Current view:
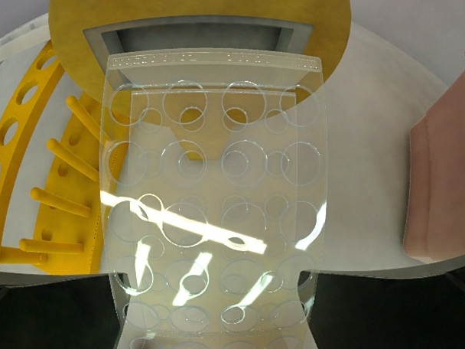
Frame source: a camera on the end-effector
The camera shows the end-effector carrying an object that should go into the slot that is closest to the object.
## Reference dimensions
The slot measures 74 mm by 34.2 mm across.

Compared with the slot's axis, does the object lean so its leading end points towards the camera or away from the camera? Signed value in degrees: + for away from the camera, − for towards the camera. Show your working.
If it were straight, the object would be seen about 45° from end-on
It's seen about 65° from end-on
Its back end leans 65 - 45 = 20° away from the camera, so its leading end points towards the camera
So: -20

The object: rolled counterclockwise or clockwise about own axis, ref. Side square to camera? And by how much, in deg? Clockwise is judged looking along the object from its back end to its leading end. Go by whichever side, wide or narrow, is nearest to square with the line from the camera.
Clockwise, 1°
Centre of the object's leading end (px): (214, 67)
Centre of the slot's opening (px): (196, 55)
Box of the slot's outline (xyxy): [100, 28, 294, 86]
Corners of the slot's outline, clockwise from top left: (100, 32), (294, 28), (274, 84), (124, 86)
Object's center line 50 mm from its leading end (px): (213, 198)
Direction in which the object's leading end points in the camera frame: [0.00, -1.00, -0.01]
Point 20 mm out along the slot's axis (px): (194, 92)
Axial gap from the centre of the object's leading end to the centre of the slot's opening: 8.4 mm
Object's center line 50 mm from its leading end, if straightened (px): (215, 197)
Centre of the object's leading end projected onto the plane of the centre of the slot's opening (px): (214, 54)
